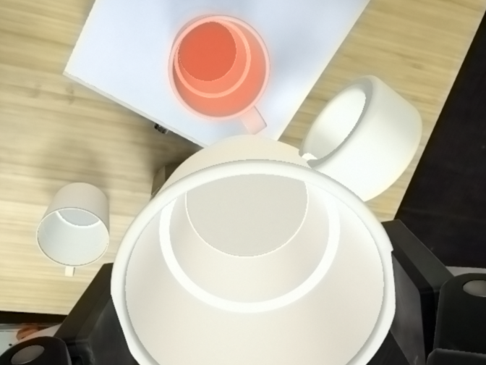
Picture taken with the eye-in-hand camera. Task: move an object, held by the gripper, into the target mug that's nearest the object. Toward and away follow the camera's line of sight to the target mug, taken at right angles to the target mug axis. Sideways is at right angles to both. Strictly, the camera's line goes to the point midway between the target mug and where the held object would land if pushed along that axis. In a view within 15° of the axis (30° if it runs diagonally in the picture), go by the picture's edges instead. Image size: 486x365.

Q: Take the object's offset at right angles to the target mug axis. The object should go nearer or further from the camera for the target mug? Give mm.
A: Nearer, 7.7 mm.
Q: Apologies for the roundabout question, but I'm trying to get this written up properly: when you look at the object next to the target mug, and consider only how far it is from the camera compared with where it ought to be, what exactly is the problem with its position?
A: It's too far from the camera
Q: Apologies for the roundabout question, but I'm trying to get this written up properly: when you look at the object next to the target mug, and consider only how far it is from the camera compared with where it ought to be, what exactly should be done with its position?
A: Move it closer to the camera
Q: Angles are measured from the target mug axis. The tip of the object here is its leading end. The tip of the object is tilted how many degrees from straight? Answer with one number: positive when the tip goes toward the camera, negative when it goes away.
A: -12°
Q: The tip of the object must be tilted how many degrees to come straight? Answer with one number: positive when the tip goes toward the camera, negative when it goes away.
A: +12°
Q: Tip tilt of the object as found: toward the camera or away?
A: As found, the tip is tilted 12° away from the camera.
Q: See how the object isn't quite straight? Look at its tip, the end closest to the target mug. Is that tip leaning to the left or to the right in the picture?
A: Right
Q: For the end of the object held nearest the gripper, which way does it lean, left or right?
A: left
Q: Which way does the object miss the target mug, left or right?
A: left
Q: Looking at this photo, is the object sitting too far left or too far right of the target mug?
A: It's sitting too far left.
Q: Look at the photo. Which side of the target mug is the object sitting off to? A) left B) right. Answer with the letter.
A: A
